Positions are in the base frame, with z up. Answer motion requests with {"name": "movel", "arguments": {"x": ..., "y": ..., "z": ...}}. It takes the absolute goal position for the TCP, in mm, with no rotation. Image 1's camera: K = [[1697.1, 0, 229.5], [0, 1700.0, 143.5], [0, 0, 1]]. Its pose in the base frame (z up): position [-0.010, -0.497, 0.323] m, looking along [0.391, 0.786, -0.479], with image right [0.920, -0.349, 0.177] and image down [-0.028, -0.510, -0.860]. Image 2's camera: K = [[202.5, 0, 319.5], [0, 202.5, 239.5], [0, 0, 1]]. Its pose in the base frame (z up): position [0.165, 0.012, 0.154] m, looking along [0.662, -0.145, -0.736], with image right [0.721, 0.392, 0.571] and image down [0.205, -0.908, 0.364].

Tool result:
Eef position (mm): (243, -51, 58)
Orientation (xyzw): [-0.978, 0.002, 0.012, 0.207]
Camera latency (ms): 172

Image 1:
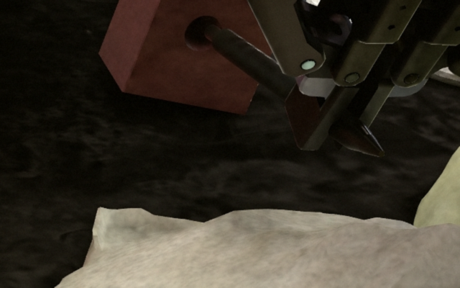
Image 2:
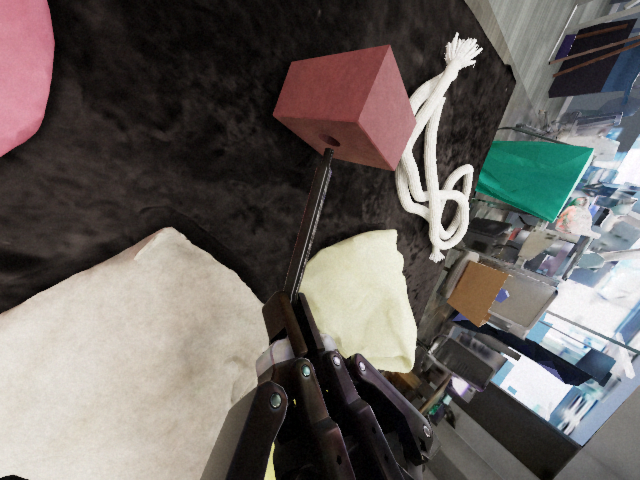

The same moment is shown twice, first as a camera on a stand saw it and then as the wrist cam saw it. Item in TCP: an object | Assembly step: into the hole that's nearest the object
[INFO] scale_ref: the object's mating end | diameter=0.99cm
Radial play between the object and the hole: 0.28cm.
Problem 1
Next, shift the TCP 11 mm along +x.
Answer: {"name": "movel", "arguments": {"x": 254, "y": -51, "z": 58}}
